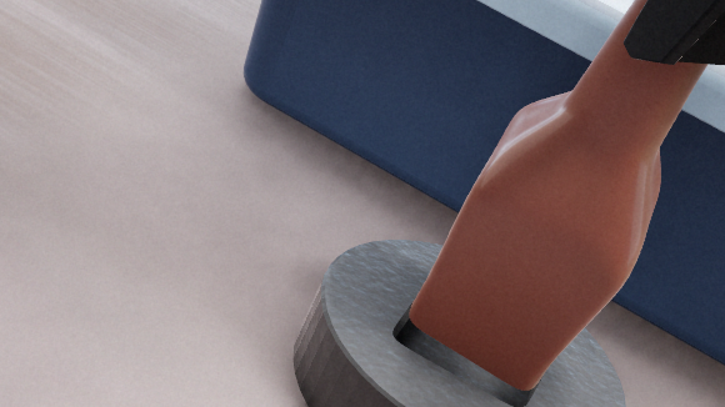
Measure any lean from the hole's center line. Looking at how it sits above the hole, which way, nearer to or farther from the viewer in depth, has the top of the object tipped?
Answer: Toward the viewer

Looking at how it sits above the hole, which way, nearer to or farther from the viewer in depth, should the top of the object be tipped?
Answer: Away from the viewer

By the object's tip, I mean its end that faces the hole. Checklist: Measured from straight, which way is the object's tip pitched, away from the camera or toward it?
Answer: The tip is pitched 13° away from the camera.

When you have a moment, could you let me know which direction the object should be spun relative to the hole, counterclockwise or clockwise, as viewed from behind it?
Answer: Clockwise

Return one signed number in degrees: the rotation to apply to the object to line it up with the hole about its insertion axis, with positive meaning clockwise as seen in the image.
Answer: 2

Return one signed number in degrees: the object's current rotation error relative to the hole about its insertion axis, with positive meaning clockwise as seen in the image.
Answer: -2
